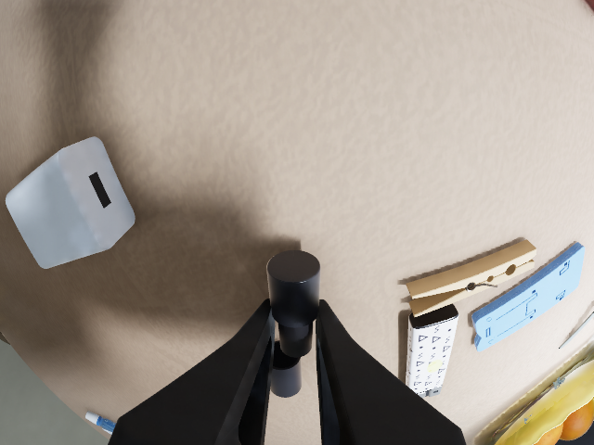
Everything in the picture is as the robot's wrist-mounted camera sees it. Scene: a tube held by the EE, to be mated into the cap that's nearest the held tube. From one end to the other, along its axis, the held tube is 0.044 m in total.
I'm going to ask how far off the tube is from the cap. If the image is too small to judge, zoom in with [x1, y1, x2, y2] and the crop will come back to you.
[220, 230, 400, 410]
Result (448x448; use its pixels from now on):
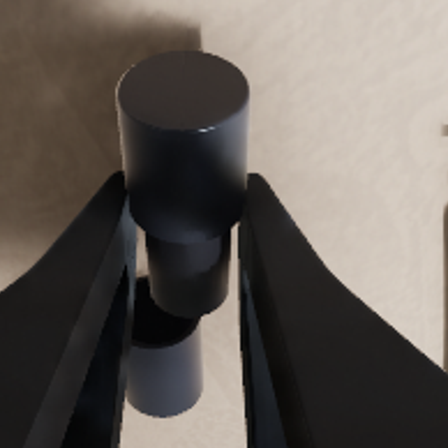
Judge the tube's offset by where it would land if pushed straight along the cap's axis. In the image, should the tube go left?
Yes
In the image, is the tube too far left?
No
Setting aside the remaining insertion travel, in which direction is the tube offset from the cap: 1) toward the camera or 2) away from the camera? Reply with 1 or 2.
1
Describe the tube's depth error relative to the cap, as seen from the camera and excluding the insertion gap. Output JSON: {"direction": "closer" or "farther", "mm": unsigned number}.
{"direction": "closer", "mm": 3.9}
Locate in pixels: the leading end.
(189, 285)
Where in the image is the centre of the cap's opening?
(154, 309)
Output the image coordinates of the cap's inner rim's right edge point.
(196, 306)
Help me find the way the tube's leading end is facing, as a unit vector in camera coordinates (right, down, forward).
[0.02, 0.87, 0.48]
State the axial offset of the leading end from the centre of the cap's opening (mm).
11.9 mm
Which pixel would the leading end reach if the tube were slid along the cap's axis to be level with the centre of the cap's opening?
(191, 323)
